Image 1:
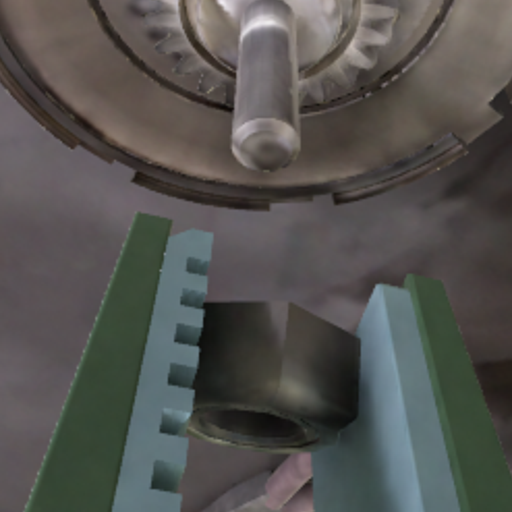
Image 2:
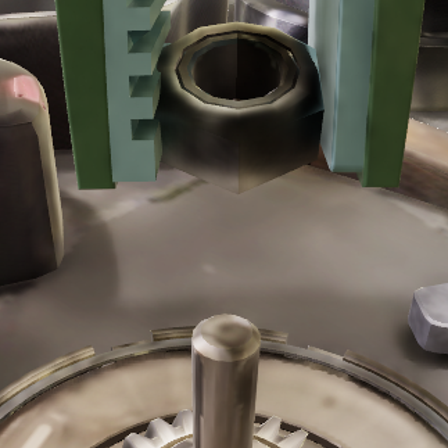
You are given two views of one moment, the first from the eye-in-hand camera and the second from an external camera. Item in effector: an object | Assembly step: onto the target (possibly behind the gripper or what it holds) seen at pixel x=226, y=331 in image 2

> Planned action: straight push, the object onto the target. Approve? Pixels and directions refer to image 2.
Not yet. Swing the object's rear end 18 deg away from the camera, pivoting on its leading end. Then slide it straight on.
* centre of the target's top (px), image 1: (265, 151)
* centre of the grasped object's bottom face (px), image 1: (263, 338)
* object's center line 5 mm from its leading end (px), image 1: (257, 390)
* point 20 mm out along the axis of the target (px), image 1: (262, 268)
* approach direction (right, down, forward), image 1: [0.00, -0.55, 0.83]
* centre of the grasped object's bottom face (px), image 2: (236, 127)
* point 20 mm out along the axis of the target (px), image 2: (231, 200)
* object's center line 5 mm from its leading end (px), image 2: (237, 92)
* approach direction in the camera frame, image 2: [-0.06, 0.82, 0.56]
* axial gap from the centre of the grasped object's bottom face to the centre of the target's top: 29.2 mm
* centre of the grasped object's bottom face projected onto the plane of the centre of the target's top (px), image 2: (228, 330)
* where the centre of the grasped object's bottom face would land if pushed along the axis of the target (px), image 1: (267, 150)
